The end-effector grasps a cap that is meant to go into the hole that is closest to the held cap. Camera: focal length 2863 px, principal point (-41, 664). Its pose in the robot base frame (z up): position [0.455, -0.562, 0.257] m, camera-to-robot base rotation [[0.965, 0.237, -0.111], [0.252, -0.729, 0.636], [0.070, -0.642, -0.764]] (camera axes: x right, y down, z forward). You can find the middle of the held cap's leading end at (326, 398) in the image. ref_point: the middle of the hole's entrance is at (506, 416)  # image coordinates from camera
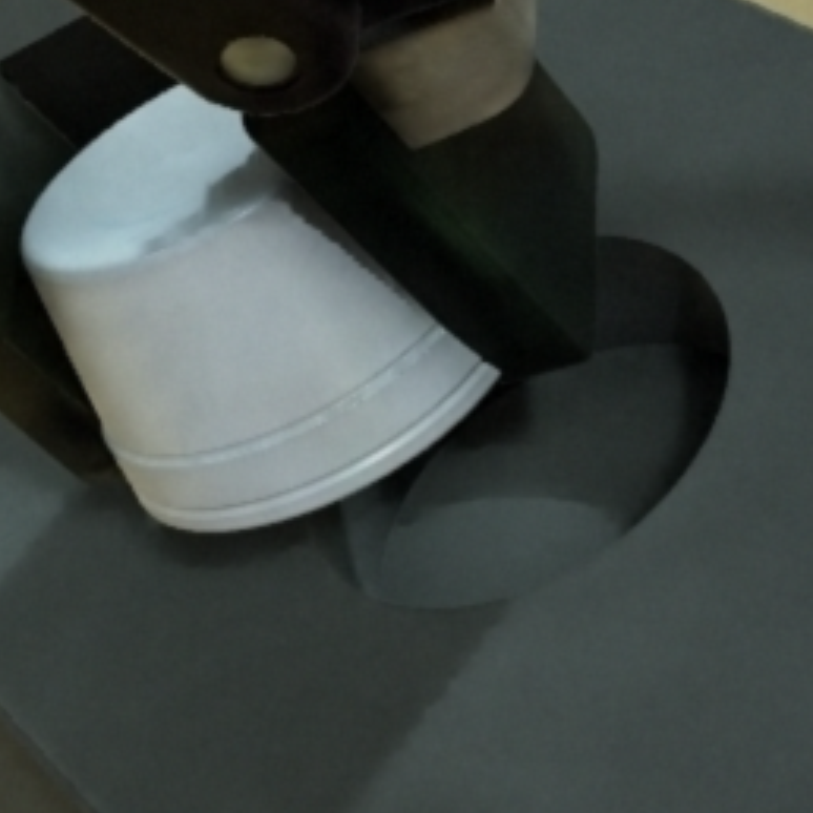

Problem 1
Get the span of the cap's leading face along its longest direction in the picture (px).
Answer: 430 px
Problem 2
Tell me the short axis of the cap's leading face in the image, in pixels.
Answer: 185 px
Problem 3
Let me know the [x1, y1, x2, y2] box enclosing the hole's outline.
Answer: [300, 235, 729, 607]
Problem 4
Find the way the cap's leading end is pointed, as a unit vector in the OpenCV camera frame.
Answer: [0.49, 0.74, 0.45]
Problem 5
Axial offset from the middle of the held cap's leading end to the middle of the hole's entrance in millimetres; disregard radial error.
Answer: 9.9 mm
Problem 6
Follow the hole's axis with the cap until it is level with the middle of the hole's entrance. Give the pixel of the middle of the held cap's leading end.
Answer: (385, 474)
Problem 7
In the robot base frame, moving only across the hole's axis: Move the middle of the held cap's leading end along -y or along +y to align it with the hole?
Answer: +y
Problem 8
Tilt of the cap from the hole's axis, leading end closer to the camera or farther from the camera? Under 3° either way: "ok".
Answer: Closer
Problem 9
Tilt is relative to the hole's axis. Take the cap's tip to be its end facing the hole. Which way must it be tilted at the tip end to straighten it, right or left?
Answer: right
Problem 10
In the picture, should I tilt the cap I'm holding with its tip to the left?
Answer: No
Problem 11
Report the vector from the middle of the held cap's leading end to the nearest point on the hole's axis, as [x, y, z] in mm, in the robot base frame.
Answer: [8.0, 2.8, 6.4]
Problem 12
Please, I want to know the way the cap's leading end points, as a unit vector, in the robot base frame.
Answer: [0.60, -0.13, -0.79]
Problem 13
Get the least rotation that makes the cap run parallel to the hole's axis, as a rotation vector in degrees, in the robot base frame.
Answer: [12, 1, 9]
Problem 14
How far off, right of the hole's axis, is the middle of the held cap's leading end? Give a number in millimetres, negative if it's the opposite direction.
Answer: -10.2
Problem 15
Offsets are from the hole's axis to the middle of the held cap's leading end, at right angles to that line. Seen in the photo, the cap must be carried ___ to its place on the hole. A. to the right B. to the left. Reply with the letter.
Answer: A
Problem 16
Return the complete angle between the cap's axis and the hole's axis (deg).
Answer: 15°
